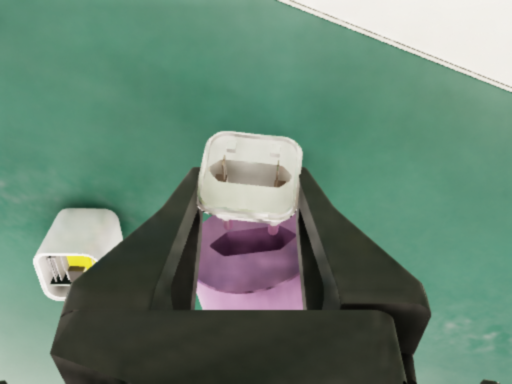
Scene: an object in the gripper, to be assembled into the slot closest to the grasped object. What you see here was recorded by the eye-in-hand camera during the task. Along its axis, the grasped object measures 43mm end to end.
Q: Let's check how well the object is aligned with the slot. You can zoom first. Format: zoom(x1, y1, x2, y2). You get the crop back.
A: zoom(190, 60, 400, 270)
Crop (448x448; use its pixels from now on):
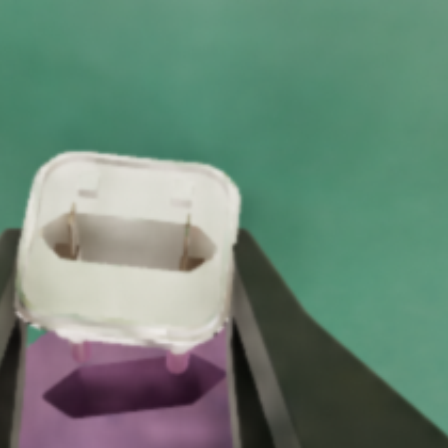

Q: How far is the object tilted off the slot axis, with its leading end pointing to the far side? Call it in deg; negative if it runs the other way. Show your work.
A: If it were straight, the object would be seen about 51° from end-on
It's seen about 28° from end-on
Its tail end leans 51 - 28 = 23° to the near side, so its leading end points to the far side
Answer: 23

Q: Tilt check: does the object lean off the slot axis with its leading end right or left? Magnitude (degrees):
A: Left, 6°

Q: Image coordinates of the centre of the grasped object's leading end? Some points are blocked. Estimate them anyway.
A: (129, 363)

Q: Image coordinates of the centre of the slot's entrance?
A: (133, 385)

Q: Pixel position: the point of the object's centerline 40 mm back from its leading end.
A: (128, 241)

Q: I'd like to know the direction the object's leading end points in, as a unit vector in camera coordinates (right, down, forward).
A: [0.00, 0.53, 0.85]

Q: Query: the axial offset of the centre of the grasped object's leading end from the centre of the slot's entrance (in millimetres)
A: 4.8 mm

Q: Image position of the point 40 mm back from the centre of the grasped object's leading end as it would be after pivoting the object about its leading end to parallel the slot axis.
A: (82, 180)

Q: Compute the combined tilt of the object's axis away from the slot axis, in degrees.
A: 25°
